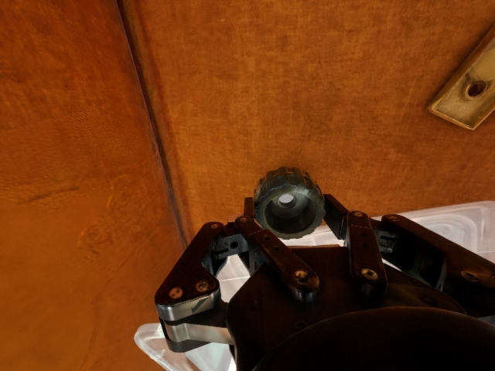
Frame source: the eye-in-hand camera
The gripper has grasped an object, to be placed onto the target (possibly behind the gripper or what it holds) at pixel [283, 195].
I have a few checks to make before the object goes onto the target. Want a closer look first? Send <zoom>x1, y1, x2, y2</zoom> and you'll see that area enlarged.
<zoom>230, 120, 350, 240</zoom>
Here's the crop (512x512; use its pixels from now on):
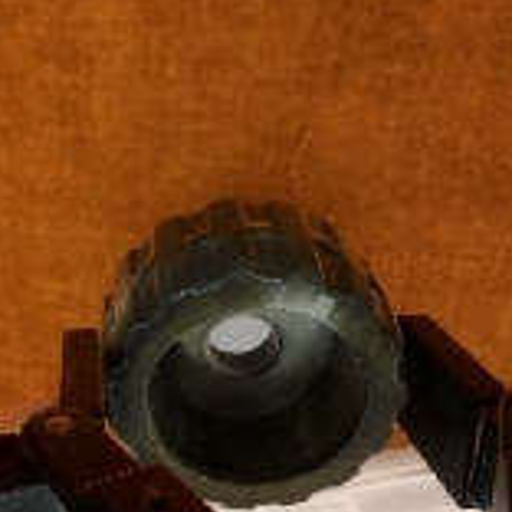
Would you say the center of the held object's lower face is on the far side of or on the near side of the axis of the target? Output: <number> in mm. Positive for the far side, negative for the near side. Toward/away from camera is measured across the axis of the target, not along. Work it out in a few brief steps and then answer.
Leading end at (237, 322), target at (228, 320)
Gap along the axis ≈ 2.0 mm
Pushed straight on, it lands at (237, 317)
Its miss has a component of 2.2 px to the near side
Scale that way ≈ 3.76 px/mm
Offset = 2.2 / 3.76 = 0.6 mm
Final answer: -0.6
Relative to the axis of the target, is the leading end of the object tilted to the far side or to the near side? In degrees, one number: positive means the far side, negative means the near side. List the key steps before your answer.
Leading end at (237, 322)
20 mm back along its center line: (248, 374)
If it were straight, that would be at (242, 374)
The difference has a component of 0.3 px to the near side
At about 4.05 px/mm, that's 0.3 / 4.05 = 0.1 mm
Its tail end leans asin(0.1 / 20) = 0° that way
Final answer: 0
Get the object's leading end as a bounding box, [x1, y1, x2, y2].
[101, 197, 377, 429]
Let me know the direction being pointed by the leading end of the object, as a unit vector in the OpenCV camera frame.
[0.07, -0.48, 0.88]
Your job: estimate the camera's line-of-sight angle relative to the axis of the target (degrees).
32
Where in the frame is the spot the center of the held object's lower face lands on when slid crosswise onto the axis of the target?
(228, 324)
